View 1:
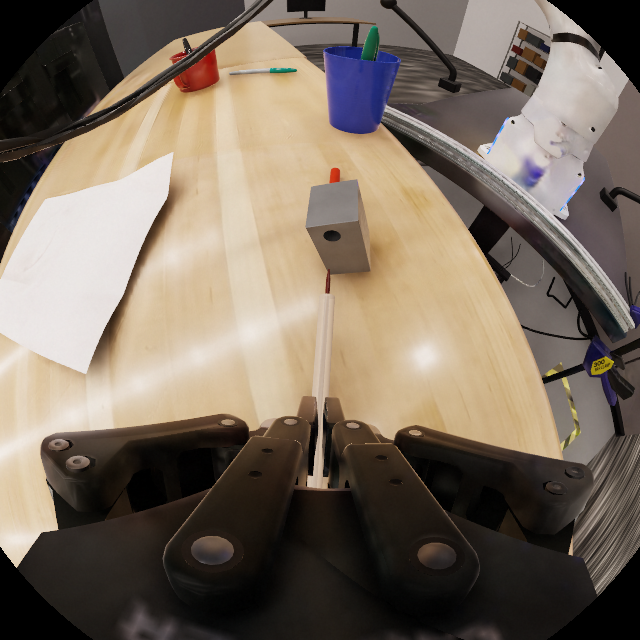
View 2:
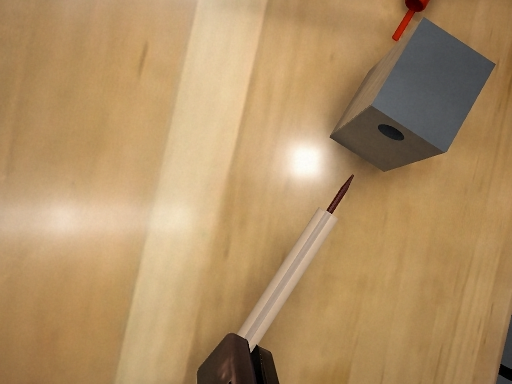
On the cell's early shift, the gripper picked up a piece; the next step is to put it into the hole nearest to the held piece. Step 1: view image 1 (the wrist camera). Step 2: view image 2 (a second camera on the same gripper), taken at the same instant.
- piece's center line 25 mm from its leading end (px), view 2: (314, 234)
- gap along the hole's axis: 17.9 mm
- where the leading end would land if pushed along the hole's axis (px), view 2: (377, 132)
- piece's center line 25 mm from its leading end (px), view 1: (326, 313)
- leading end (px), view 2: (353, 174)
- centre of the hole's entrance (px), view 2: (390, 132)
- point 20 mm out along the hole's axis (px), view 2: (362, 181)
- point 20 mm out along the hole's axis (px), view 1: (330, 265)
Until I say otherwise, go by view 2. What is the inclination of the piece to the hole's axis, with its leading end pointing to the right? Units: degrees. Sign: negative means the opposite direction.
+2
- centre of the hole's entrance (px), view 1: (332, 236)
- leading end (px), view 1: (328, 269)
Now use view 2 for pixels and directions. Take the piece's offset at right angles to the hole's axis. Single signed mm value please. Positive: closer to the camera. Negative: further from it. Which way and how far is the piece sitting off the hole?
-5.4
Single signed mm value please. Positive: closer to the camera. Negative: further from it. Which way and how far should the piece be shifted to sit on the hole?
5.4
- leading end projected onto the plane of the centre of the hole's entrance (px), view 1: (330, 243)
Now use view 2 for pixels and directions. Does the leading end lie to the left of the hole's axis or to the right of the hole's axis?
left
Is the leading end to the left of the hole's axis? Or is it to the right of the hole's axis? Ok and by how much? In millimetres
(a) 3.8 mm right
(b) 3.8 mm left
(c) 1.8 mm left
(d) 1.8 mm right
b
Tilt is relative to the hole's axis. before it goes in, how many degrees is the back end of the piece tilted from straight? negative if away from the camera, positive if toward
-4°
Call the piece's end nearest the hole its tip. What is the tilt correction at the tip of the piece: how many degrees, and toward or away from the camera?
4° away from the camera
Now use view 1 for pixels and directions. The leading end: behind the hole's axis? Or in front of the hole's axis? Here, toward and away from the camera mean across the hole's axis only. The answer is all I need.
behind
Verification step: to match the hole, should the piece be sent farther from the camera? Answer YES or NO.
NO
